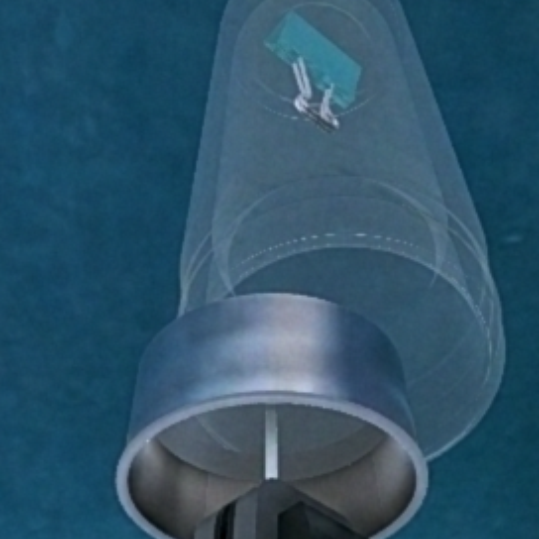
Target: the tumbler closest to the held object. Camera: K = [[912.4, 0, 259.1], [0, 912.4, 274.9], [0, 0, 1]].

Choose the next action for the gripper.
Swing the held object's back end 11° closer to the camera, pivoting on its leading end. Move the held object 12.9 mm right and 4.0 mm farther from the camera. Then slide it straight in.
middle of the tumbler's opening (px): (340, 370)
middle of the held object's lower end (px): (270, 384)
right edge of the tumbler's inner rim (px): (487, 366)
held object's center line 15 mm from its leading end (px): (271, 455)
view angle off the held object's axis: 52°
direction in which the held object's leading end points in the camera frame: [0.00, -0.70, 0.71]
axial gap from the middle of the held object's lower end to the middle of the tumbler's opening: 8.2 mm
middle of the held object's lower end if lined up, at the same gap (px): (343, 399)
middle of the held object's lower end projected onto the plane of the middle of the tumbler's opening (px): (271, 356)
